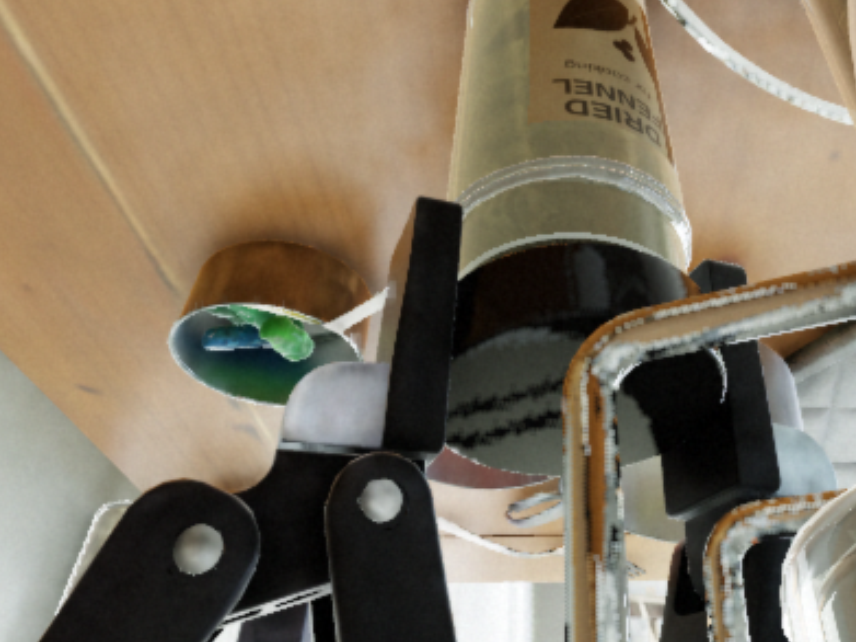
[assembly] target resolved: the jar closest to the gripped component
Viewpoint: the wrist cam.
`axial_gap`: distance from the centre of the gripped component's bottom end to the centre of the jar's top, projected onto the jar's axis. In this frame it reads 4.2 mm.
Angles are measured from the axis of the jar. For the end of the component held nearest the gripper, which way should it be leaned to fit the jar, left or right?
left
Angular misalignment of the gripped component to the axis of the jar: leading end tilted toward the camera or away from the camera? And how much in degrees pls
Away, 1°
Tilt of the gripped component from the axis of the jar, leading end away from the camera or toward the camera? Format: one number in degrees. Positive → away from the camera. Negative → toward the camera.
1
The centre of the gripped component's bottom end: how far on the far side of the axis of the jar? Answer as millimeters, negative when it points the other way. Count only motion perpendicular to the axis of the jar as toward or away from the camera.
0.3
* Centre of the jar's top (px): (567, 314)
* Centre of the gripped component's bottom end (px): (566, 337)
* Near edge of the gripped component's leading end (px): (562, 242)
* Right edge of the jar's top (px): (693, 310)
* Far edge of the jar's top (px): (570, 380)
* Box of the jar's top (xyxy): [442, 232, 692, 379]
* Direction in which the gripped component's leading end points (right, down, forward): [-0.05, -0.69, 0.73]
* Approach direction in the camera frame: [0.01, -0.70, 0.71]
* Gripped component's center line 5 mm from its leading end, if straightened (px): (567, 364)
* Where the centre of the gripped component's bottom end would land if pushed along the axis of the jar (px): (566, 315)
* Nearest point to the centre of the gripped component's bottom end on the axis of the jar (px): (568, 336)
